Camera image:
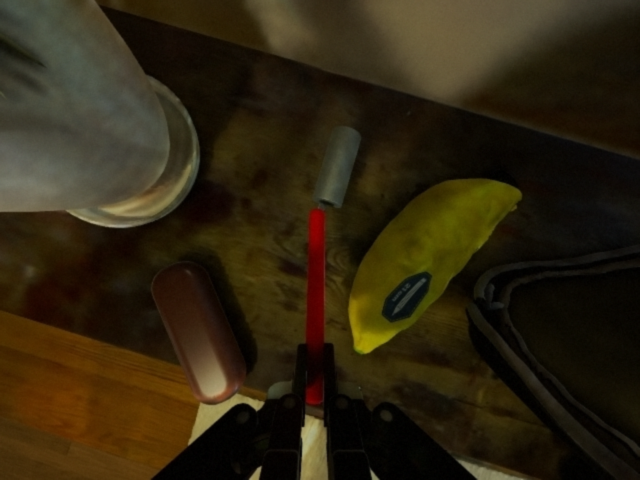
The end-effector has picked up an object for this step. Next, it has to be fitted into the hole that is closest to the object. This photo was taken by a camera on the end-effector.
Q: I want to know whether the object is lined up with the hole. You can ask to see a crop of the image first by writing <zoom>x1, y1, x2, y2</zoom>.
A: <zoom>260, 170, 370, 280</zoom>
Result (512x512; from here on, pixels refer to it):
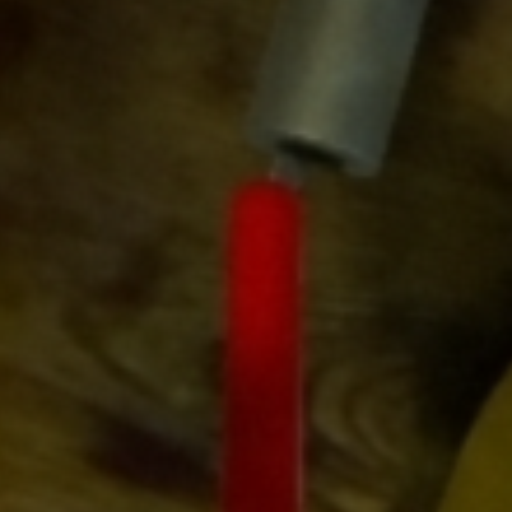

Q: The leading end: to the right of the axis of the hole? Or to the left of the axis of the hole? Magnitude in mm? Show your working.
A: Leading end at (266,191), hole at (310,154)
Gap along the axis ≈ 10.0 mm
Pushed straight in, it lands at (283,134)
Its miss has a component of 30.9 px left
Scale that way ≈ 5.77 px/mm
Offset = 30.9 / 5.77 = 5.4 mm
So: Left, 5.4 mm

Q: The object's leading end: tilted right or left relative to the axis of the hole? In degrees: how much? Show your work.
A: Leading end at (266,191)
50 mm back along its center line: (261,485)
If it were straight, that would be at (182,476)
The difference has a component of 76.4 px right
At about 6.25 px/mm, that's 76.4 / 6.25 = 12.2 mm
Its back end leans asin(12.2 / 50) = 14° that way, so its leading end points left
So: Left, 14 degrees

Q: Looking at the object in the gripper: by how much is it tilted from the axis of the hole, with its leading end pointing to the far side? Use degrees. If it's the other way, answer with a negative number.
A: +18
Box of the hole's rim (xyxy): [272, 140, 347, 167]
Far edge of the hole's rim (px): (307,161)
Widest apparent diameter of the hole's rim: 78 px
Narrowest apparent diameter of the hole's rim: 16 px
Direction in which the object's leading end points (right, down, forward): [0.01, -0.94, 0.33]
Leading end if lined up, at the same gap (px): (294,207)
